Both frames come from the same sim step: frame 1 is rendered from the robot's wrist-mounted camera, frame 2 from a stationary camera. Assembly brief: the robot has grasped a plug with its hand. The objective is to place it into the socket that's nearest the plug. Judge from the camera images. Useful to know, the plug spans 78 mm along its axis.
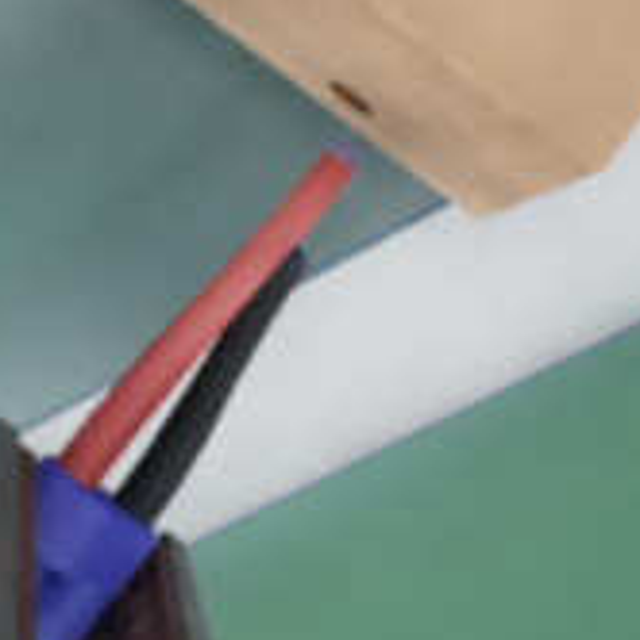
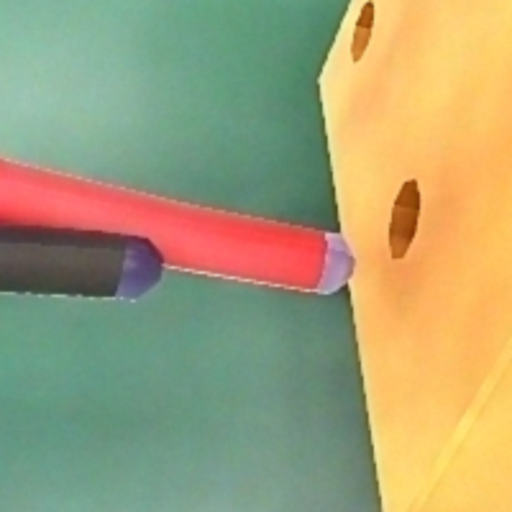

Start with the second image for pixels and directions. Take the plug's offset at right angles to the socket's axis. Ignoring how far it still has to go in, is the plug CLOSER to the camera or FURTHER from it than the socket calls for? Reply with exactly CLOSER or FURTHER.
CLOSER

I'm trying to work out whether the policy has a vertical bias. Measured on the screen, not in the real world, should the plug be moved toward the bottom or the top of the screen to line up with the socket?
Top

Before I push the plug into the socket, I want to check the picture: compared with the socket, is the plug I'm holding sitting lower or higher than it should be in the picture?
lower
